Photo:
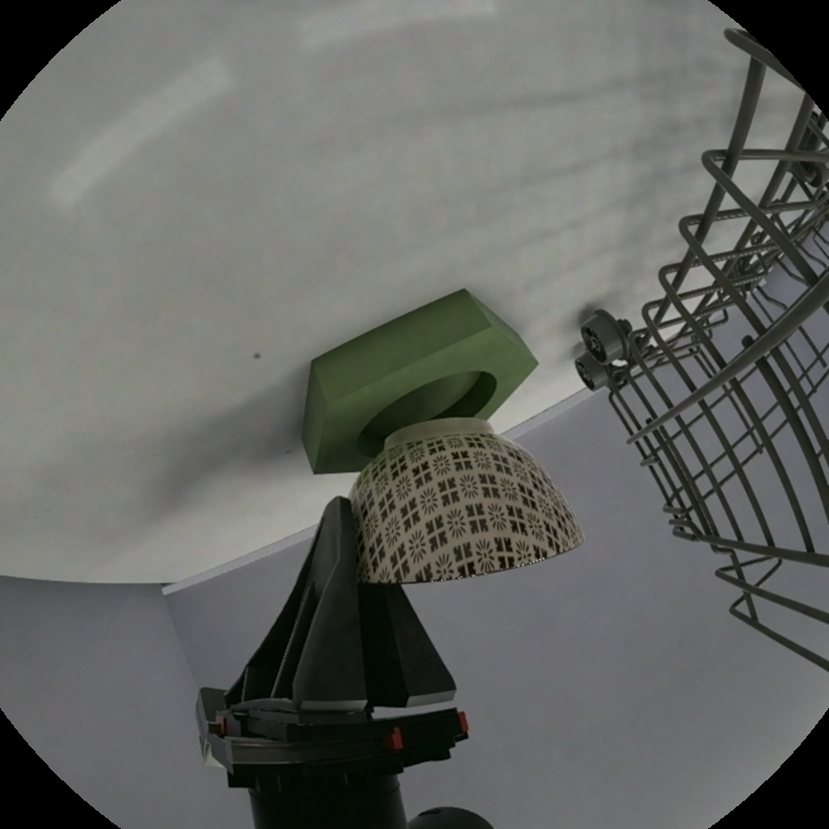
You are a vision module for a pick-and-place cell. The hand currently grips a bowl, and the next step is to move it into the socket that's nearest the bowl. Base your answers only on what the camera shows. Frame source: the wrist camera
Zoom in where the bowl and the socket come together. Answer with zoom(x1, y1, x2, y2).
zoom(260, 300, 580, 620)
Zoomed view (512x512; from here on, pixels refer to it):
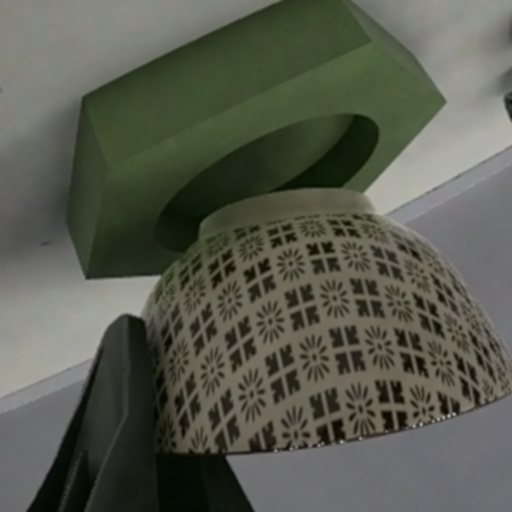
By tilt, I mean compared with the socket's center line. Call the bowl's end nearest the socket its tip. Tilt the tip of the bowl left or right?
Left
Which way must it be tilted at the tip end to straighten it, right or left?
left
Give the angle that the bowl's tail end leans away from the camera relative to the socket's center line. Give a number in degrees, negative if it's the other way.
1
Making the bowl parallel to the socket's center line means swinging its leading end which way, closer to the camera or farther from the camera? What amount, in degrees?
farther, 1 degree
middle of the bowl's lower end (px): (286, 216)
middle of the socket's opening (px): (271, 191)
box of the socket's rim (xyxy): [153, 113, 379, 253]
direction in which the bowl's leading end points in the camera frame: [-0.12, -0.94, 0.33]
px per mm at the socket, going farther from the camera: 1.1
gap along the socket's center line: 10 mm
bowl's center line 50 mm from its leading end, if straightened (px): (362, 364)
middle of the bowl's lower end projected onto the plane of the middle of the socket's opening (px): (273, 190)
